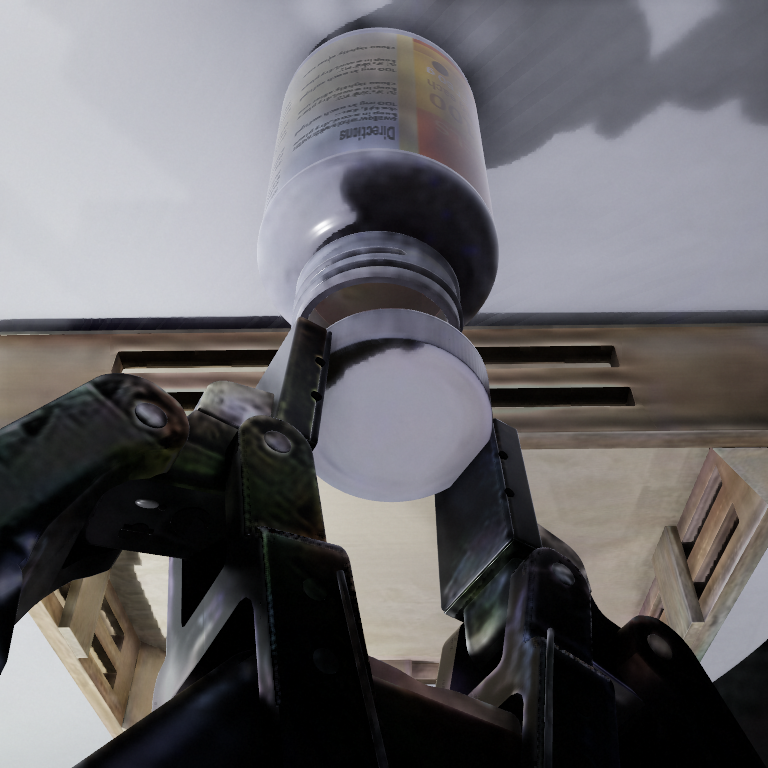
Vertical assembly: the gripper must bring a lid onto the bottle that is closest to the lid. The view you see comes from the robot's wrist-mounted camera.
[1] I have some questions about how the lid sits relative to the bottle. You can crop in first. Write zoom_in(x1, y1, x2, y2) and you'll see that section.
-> zoom_in(210, 120, 580, 490)
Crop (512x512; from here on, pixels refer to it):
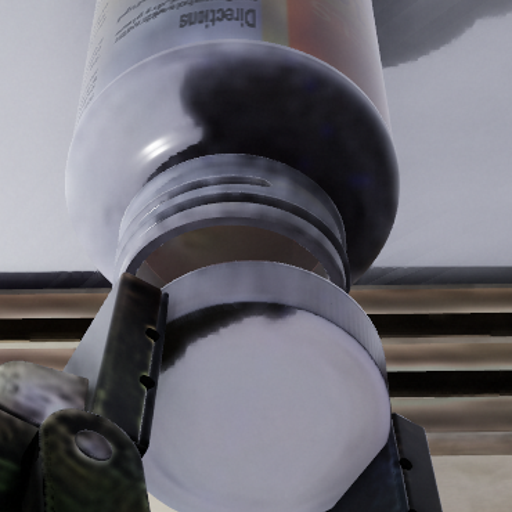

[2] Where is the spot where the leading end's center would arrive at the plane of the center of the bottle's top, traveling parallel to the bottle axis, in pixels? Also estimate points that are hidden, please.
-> (250, 325)

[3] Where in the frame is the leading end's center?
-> (250, 379)

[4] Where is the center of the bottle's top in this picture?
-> (231, 305)

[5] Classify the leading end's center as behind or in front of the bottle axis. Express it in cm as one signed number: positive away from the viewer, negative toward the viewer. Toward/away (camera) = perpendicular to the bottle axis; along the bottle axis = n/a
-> 0.42

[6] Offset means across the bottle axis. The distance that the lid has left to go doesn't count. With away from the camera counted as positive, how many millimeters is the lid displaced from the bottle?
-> 4.2 mm

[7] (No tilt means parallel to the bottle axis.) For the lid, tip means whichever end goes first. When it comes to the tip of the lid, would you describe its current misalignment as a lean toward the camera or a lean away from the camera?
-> Away

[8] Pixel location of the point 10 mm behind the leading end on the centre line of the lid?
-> (250, 418)

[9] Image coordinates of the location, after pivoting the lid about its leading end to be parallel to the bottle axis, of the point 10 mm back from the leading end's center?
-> (251, 430)

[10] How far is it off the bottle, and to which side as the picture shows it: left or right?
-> 2.9 mm to the right

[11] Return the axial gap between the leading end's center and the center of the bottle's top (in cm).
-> 1.14
